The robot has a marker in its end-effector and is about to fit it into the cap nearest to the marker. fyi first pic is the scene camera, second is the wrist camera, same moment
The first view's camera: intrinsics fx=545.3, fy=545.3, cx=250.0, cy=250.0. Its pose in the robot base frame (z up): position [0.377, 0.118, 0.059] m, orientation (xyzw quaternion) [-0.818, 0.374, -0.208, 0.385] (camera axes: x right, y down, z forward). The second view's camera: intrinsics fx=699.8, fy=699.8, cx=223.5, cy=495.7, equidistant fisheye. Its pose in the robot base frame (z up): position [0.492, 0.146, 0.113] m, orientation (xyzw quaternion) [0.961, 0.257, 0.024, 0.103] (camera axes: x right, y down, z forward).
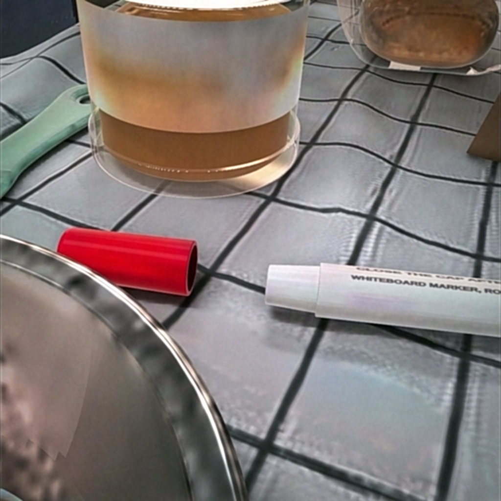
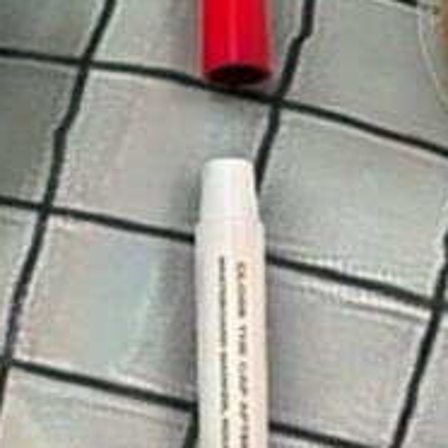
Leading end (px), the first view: (267, 284)
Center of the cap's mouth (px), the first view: (192, 268)
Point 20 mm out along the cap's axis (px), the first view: (261, 277)
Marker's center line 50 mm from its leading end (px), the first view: (451, 303)
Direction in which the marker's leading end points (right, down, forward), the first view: [-0.99, -0.10, 0.11]
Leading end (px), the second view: (228, 164)
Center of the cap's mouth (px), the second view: (236, 75)
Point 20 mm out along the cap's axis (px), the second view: (240, 156)
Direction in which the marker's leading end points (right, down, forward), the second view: [-0.02, -0.99, -0.17]
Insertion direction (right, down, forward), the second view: [-0.03, -0.98, -0.21]
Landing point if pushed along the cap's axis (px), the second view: (224, 76)
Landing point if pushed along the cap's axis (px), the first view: (190, 274)

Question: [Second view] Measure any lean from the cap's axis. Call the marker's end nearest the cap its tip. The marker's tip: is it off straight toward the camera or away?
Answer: Away, by 2.5°.

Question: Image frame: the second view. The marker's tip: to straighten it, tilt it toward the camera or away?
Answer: Toward, by 2.5°.

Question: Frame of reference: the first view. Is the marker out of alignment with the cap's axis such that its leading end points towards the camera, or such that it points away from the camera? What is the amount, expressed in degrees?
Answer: Away, 2.2 deg
